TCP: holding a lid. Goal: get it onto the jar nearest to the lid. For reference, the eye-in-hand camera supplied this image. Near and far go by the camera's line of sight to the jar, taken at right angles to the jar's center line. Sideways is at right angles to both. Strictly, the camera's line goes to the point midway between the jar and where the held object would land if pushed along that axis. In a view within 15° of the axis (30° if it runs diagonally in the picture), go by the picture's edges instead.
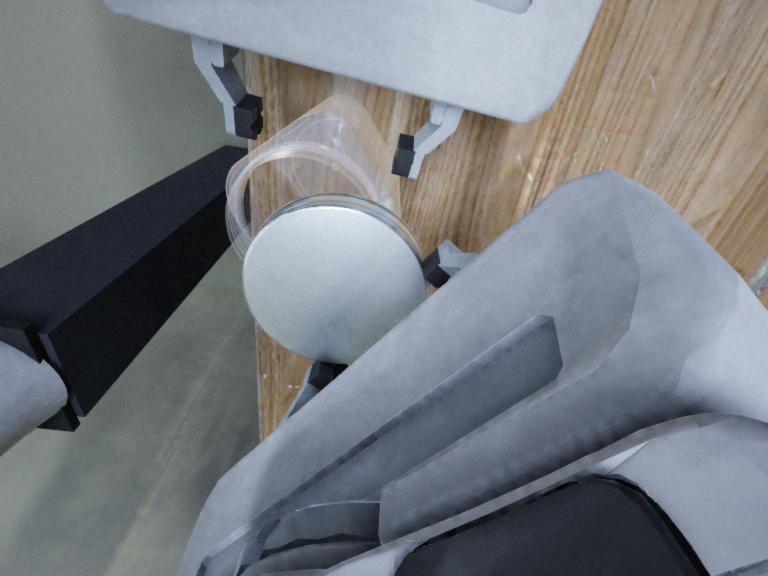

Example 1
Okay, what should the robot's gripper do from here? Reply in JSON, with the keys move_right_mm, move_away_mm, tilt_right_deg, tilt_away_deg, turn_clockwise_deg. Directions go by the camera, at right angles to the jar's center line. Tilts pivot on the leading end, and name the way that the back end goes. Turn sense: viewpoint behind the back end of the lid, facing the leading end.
{"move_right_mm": -24.4, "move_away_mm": -5.4, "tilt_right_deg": 0, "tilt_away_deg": 1, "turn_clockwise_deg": 0}
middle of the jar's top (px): [301, 232]
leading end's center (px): [339, 278]
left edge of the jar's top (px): [225, 203]
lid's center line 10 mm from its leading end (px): [336, 289]
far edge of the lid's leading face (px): [313, 341]
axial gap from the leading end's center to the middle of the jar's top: 20.4 mm
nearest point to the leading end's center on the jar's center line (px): [292, 251]
